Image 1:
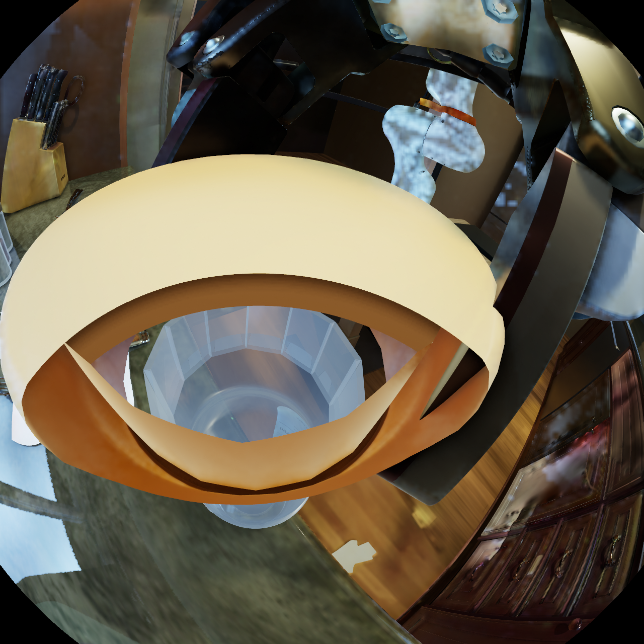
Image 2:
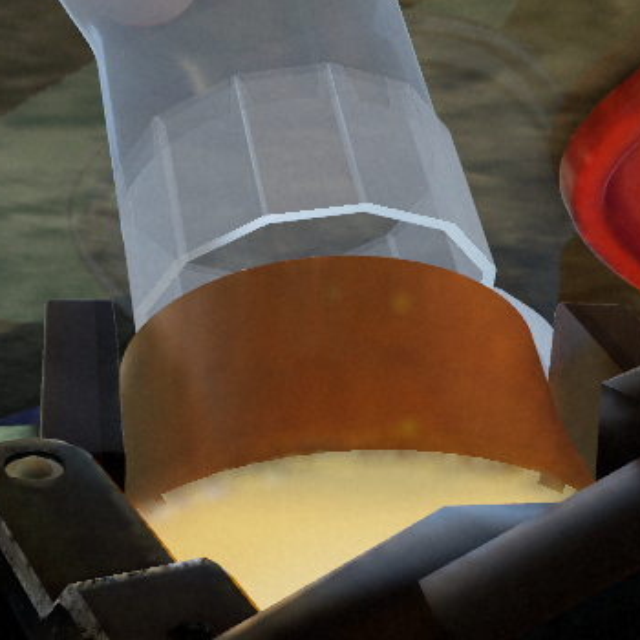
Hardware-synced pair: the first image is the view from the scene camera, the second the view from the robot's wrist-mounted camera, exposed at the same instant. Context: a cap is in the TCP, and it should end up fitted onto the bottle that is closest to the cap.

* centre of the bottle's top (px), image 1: (258,366)
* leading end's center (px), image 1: (253,350)
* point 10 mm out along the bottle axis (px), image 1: (262,329)
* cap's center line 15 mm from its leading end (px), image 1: (251,270)
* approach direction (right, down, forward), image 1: [-0.24, 0.67, 0.70]
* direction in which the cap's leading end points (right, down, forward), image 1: [-0.16, 0.70, 0.70]
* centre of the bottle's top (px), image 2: (314,316)
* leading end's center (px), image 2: (323,372)
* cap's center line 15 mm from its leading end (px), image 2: (339,497)
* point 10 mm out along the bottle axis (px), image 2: (331,393)
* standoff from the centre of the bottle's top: 6.3 mm
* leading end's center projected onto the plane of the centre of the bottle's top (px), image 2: (312,325)
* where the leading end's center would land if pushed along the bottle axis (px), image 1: (251,371)

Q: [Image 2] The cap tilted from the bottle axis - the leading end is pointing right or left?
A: right

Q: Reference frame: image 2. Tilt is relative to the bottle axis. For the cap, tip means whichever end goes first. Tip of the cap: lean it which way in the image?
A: Left

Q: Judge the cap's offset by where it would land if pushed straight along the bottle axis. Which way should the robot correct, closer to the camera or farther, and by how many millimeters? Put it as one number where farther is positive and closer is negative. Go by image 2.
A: -1.7 mm

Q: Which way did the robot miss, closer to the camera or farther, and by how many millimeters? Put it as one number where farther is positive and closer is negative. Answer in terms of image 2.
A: +1.7 mm

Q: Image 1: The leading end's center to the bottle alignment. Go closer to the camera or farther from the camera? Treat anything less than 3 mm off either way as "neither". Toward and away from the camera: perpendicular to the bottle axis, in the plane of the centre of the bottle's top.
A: neither

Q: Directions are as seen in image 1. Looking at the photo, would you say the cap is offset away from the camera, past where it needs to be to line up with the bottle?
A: No
